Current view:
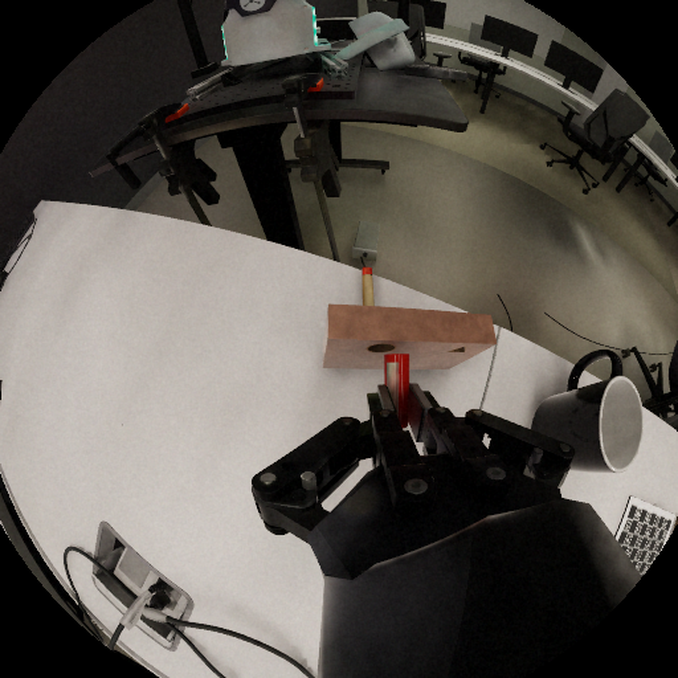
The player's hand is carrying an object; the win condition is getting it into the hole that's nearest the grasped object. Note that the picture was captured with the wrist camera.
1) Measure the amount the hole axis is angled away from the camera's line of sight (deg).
73
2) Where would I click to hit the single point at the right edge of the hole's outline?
(394, 347)
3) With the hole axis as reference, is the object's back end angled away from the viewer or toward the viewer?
Away
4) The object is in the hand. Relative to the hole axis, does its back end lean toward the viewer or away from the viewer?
Away
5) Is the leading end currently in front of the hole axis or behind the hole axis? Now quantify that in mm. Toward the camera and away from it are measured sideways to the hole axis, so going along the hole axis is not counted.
Unclear from this view: probably between 15.0 mm in front and 2.0 mm in front. I'd look again from closer, or from another side.
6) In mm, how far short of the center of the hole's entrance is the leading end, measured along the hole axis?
7.1 mm
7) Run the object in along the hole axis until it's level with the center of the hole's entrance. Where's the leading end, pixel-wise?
(395, 343)
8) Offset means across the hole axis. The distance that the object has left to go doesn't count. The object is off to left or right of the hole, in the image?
Right
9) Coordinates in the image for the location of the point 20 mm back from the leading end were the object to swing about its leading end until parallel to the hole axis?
(398, 385)
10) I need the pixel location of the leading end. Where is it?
(396, 354)
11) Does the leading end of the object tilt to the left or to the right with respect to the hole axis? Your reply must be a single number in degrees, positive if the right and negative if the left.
2
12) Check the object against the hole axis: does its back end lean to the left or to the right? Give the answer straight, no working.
Left
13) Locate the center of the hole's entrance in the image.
(381, 348)
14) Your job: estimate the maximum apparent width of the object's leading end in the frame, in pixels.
26
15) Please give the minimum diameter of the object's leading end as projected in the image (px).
0
